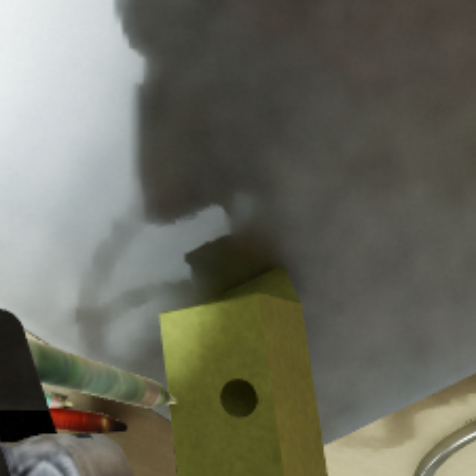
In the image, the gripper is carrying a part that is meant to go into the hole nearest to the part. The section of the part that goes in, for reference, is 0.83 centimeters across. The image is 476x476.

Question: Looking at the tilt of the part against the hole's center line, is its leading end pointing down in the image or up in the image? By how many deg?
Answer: down, 8 deg
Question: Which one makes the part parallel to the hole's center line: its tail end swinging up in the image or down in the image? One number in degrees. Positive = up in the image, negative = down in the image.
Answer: -8
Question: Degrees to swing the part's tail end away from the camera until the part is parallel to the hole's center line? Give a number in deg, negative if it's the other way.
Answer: 7
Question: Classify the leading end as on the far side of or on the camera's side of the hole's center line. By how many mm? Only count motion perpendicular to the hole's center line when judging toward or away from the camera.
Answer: far side, 5.2 mm
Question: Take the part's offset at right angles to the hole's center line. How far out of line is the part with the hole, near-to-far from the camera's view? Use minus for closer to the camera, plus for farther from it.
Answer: +5.2 mm
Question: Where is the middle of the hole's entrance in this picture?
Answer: x=238, y=398
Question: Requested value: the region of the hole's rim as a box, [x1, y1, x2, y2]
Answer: [220, 379, 257, 417]
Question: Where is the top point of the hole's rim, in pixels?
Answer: x=236, y=378
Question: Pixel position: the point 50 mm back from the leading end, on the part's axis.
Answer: x=92, y=377
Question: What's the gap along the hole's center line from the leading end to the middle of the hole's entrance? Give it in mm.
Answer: 34.2 mm
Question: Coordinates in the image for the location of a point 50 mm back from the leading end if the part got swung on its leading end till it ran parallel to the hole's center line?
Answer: x=73, y=406
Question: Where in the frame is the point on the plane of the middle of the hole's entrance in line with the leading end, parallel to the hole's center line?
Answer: x=224, y=398
